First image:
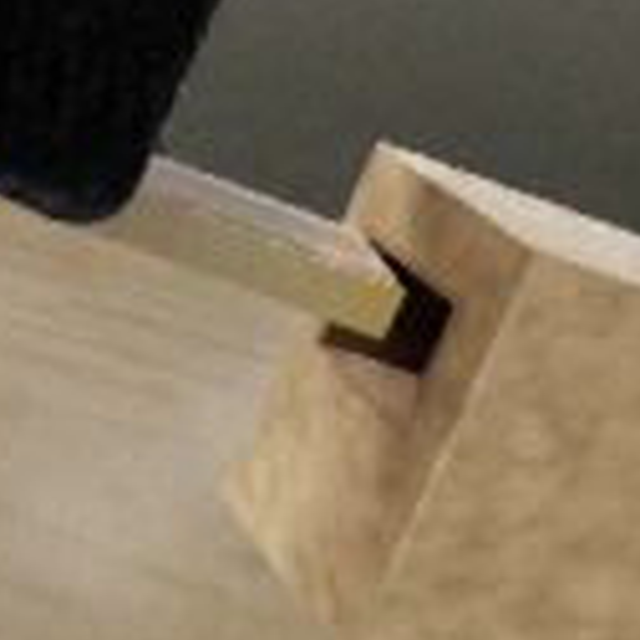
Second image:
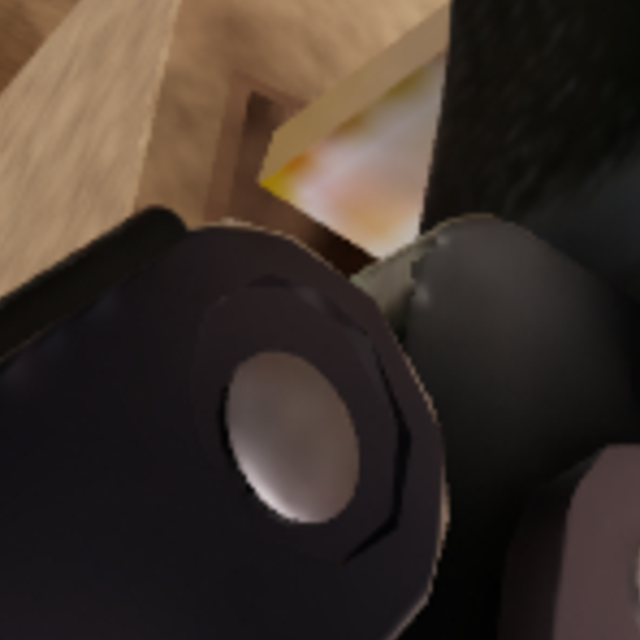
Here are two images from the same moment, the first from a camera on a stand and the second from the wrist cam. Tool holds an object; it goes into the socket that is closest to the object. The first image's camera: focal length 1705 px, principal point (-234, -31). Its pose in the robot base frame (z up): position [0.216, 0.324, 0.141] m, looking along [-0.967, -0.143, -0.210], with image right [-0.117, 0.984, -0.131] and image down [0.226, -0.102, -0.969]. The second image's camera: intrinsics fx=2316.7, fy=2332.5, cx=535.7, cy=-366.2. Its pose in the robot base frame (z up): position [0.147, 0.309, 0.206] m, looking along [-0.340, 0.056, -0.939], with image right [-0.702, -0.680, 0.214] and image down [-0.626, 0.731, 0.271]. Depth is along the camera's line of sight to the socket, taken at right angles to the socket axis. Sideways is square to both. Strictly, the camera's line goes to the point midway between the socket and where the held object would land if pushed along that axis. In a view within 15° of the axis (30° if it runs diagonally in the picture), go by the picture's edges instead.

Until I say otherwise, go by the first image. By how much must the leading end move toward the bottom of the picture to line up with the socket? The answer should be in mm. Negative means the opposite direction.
2.7
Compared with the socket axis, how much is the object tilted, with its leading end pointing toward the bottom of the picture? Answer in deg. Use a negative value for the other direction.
1
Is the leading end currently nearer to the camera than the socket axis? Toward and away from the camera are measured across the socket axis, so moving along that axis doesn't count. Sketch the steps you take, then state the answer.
The first image: leading end at (377, 286), socket at (383, 325)
The second image: leading end at (326, 202), socket at (345, 202)
Let g be the gap along the axis, d the offset away from the first image's camera, and s the offset downward in the first image
s ≈ -2.7 mm
In the first image it looks 1.2 mm out along the axis: 0.86 g + 0.52 d + 0.01 s = 1.2
In the second image it looks -0.8 mm across the axis (down is positive): 0.72 d - 0.7 s = -0.8
Solving: g = 3.7 mm, d = -3.7 mm
=> yes
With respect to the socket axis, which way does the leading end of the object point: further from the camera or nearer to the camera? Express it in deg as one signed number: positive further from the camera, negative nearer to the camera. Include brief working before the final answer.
If it were straight, the object would be seen about 59° from end-on
It's seen about 66° from end-on
Its back end leans 66 - 59 = 7° further from the camera, so its leading end points nearer to the camera
=> -7
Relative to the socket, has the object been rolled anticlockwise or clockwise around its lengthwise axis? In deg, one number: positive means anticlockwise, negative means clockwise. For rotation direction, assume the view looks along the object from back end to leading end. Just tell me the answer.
-9
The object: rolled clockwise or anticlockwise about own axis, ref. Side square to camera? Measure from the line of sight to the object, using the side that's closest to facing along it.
clockwise
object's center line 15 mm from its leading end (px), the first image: (196, 219)
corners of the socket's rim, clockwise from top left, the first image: (366, 235), (455, 306), (401, 424), (319, 341)
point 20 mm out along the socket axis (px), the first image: (157, 247)
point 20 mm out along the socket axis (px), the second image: (527, 32)
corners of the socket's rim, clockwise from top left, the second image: (250, 89), (456, 183), (442, 318), (224, 223)
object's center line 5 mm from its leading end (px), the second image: (378, 164)
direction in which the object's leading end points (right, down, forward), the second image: [-0.65, 0.56, 0.51]
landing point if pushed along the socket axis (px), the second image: (295, 231)
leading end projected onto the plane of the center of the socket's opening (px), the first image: (419, 300)
